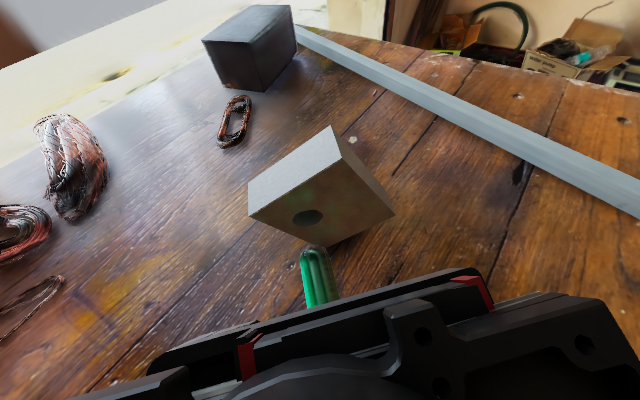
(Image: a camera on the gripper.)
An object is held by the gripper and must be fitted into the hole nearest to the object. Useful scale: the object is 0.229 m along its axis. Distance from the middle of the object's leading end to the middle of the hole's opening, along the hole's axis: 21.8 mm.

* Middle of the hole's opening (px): [307, 218]
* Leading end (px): [312, 247]
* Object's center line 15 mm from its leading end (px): [316, 270]
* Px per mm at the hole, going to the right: 1.5
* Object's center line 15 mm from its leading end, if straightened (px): [316, 270]
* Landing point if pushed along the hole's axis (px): [307, 218]
